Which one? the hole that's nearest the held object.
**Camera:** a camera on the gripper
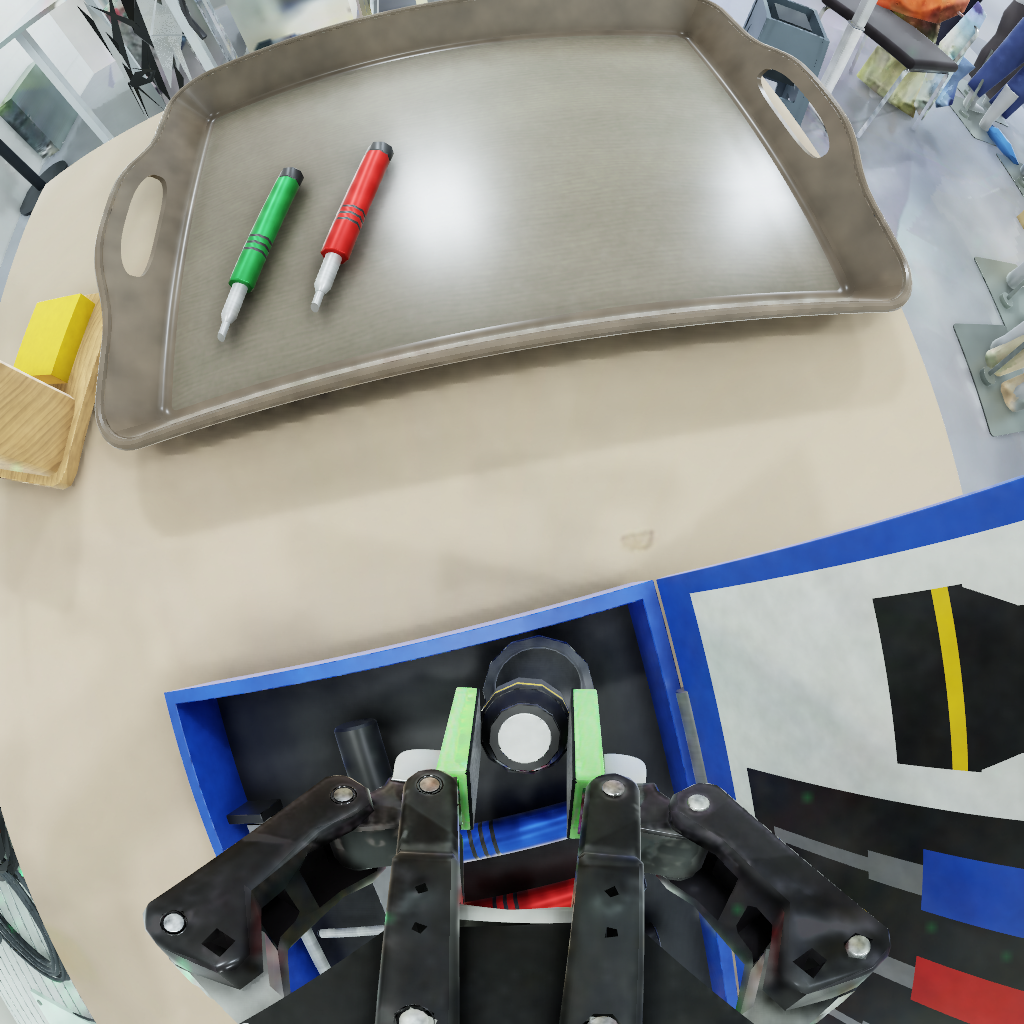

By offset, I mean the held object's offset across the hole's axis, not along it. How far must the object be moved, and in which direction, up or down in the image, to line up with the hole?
7.1 mm up
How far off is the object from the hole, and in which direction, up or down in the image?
7.1 mm down
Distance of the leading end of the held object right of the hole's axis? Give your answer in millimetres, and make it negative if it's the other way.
-4.2
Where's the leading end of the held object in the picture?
[526, 719]
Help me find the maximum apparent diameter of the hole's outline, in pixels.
90 px
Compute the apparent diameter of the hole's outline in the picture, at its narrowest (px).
86 px
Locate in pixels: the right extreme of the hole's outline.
[584, 690]
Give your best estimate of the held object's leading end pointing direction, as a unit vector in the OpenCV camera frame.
[0.05, 0.17, 0.98]
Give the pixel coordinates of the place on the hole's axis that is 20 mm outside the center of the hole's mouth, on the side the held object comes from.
[539, 703]
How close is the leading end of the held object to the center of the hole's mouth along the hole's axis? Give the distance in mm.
Can't tell exactly when looking along the axis: roughly 7 to 26 mm. A look from the side would help.
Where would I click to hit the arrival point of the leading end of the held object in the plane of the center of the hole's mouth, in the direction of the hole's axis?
[526, 710]
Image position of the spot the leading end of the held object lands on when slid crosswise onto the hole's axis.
[539, 698]
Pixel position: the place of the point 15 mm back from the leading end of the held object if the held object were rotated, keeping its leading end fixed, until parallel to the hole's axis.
[525, 730]
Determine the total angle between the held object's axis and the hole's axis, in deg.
1°
